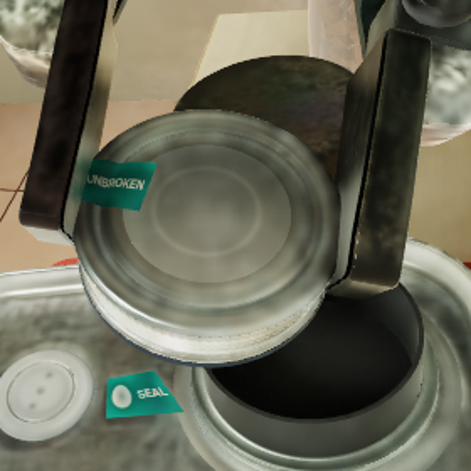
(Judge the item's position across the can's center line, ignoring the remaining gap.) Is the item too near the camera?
No

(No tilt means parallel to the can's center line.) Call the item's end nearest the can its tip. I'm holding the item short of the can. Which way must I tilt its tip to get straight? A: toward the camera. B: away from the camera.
A

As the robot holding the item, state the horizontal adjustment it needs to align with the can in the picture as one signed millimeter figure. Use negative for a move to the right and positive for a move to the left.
-15 mm

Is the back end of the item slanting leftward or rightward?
It slants rightward.

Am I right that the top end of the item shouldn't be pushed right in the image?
Yes

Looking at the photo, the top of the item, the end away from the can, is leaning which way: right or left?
right
